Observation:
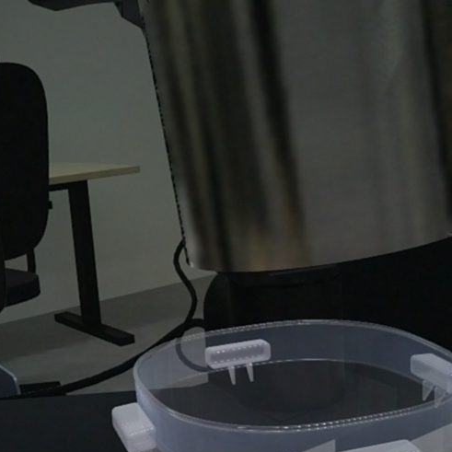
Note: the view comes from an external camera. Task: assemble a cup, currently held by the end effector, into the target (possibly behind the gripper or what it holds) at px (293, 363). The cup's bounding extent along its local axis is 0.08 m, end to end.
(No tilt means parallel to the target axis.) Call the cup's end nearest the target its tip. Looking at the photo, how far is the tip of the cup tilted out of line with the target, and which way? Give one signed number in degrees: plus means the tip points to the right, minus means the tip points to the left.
6°
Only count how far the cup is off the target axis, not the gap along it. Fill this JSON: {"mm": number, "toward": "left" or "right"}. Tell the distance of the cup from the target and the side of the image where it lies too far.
{"mm": 9.8, "toward": "right"}
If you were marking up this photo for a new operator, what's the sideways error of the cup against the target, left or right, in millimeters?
Right, 9.8 mm
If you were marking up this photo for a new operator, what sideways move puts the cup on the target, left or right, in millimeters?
Left, 9.8 mm
